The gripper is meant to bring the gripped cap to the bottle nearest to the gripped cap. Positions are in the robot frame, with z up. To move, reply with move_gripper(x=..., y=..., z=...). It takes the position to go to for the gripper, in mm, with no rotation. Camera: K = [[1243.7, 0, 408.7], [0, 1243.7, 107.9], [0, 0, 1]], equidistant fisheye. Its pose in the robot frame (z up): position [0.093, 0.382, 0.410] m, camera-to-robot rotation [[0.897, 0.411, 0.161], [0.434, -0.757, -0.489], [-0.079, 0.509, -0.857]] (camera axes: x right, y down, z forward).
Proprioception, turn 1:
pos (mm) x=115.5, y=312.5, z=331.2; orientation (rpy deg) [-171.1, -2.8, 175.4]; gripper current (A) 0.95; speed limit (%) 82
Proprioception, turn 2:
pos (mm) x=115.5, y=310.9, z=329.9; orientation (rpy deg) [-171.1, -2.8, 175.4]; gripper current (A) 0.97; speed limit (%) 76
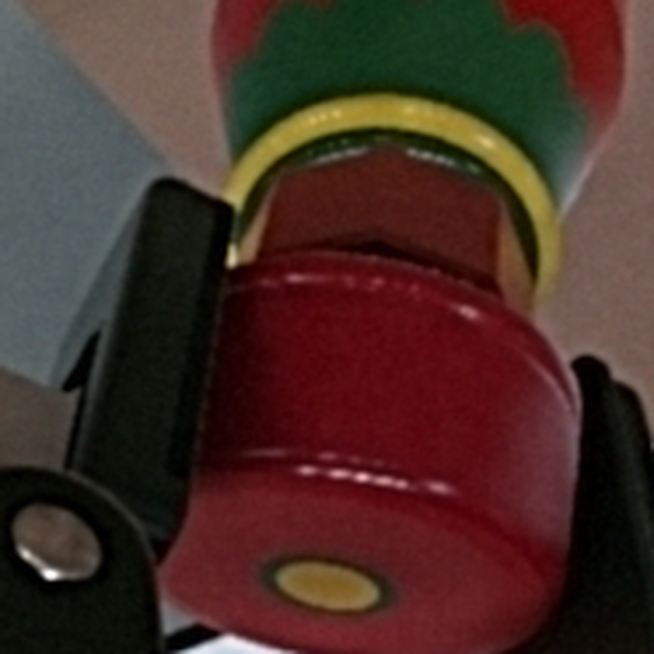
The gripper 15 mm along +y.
move_gripper(x=115.5, y=325.9, z=329.9)

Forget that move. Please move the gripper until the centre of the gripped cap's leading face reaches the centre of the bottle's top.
move_gripper(x=117.7, y=304.4, z=318.7)
